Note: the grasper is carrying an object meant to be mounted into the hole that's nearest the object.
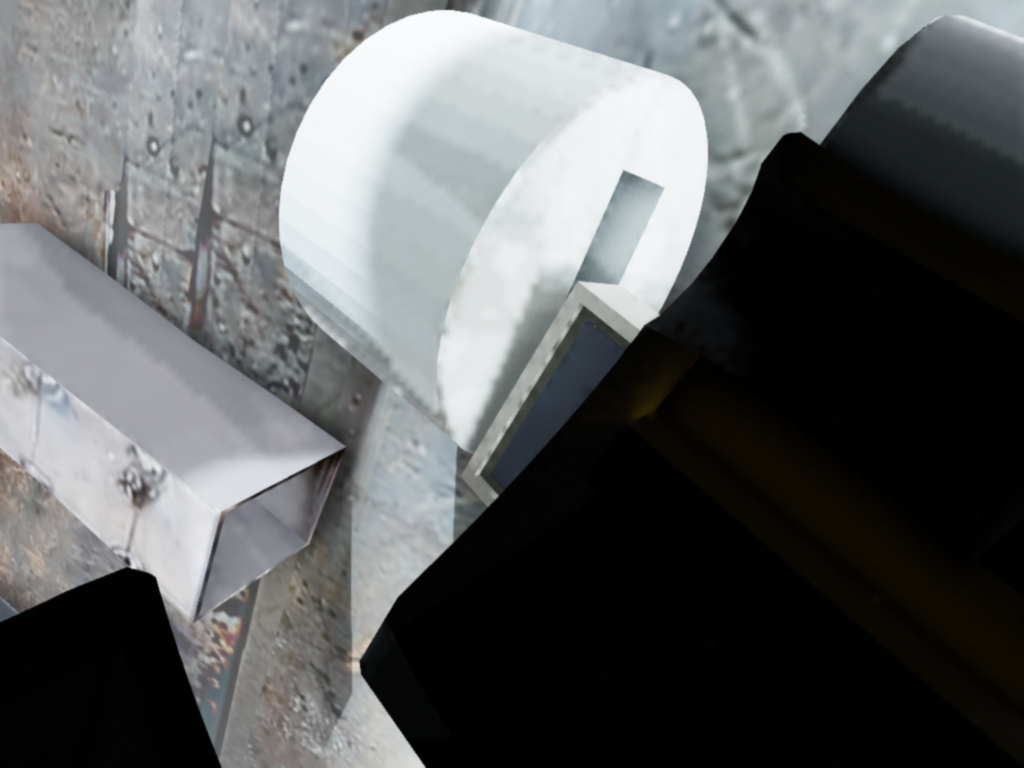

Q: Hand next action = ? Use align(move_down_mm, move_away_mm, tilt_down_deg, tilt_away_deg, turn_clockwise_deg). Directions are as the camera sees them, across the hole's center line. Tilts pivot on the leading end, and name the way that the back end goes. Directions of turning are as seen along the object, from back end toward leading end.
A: align(-18.1, 8.5, -7, -2, 0)

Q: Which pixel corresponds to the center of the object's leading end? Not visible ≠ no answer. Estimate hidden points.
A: [537, 384]

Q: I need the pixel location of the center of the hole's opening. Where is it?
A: [592, 295]

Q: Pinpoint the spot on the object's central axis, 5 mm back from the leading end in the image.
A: [558, 403]

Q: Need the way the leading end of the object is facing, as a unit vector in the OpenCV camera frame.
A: [-0.65, -0.63, 0.42]

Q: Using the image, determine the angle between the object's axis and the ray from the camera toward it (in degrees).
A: 67°

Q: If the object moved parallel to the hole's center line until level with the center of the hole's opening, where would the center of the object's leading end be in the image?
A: [518, 370]

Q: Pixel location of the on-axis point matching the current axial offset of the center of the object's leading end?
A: [612, 306]
